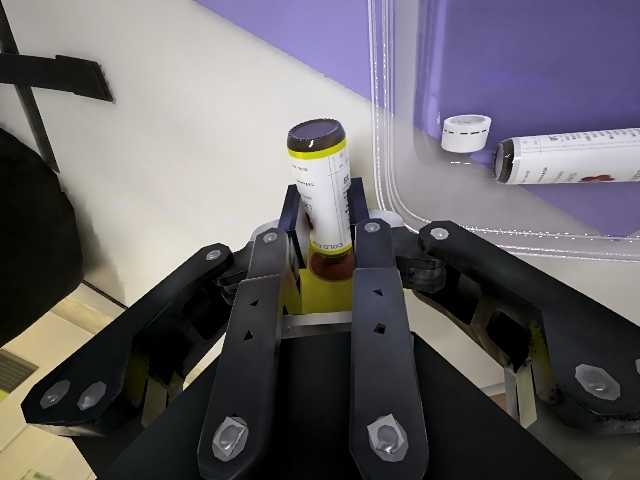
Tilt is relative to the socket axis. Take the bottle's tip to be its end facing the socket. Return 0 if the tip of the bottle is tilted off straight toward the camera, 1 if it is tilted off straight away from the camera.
1
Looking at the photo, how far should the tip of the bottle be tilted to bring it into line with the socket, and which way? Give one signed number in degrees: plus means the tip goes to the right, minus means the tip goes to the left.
-2°
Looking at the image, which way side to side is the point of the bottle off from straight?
Right
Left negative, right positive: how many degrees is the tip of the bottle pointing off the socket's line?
2°
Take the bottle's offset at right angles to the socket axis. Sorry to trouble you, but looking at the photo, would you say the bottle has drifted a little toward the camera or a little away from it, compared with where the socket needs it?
away
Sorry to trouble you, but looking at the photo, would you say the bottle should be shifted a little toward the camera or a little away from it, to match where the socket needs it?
toward
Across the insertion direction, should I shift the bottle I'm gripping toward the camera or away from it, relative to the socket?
I should shift it toward the camera.
